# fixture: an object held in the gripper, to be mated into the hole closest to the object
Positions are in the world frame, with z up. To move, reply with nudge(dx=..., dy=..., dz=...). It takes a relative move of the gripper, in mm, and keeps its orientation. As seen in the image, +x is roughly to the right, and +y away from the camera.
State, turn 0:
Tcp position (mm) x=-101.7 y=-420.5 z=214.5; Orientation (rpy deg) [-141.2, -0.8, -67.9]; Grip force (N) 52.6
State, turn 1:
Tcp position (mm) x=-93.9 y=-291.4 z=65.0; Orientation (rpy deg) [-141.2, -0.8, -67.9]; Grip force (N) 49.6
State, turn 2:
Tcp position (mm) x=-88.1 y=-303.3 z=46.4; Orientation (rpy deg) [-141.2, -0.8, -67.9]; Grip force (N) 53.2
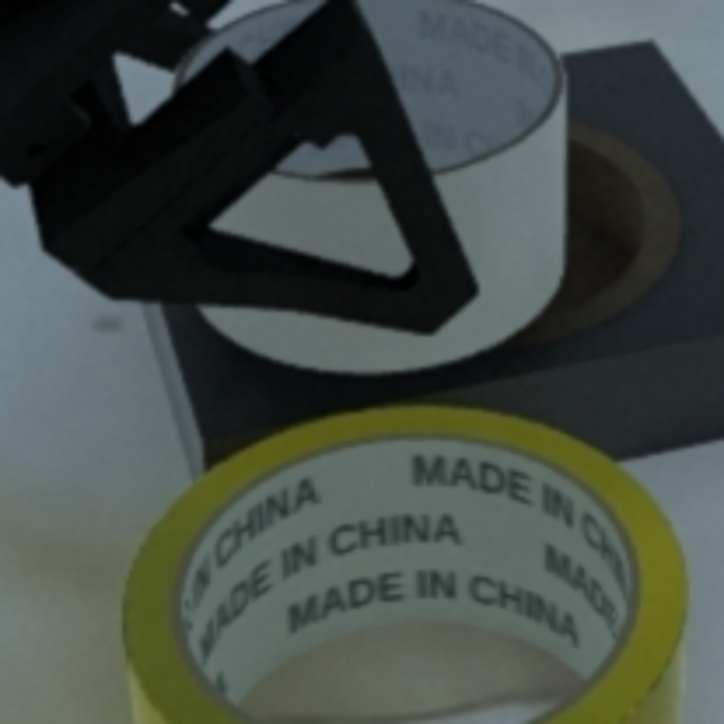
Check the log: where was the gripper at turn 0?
x=-101.7 y=-420.5 z=214.5

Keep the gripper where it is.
nudge(dx=0.0, dy=0.0, dz=0.0)
